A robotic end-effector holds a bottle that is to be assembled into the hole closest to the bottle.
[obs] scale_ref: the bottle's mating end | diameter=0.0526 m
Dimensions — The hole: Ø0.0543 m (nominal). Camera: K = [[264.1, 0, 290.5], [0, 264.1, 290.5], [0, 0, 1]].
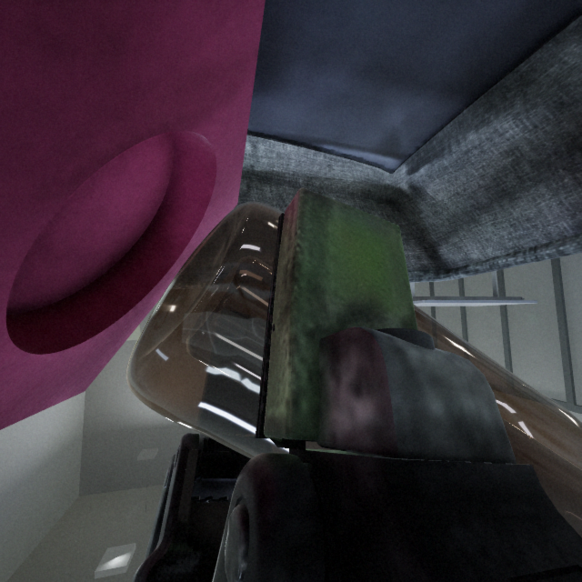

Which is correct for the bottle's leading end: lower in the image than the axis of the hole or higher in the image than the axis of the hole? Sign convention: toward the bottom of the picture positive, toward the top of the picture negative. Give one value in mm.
0.5
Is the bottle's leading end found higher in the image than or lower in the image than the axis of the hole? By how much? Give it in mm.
Lower, 0.5 mm
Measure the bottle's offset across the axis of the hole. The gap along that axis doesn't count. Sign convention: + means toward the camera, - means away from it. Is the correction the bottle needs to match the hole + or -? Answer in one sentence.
The correction is +.
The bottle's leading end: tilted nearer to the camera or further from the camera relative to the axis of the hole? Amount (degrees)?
Nearer, 0.9 degrees
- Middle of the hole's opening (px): x=142, y=248
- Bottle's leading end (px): x=192, y=284
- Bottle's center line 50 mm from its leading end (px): x=357, y=385
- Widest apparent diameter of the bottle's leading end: 216 px
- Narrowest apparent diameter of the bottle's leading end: 37 px
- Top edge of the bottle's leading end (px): x=246, y=206
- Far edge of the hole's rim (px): x=170, y=267
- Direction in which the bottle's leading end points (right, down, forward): [-0.83, -0.54, -0.16]
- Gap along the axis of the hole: 12.8 mm
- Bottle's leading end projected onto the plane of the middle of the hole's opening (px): x=145, y=252
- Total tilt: 3.0 degrees
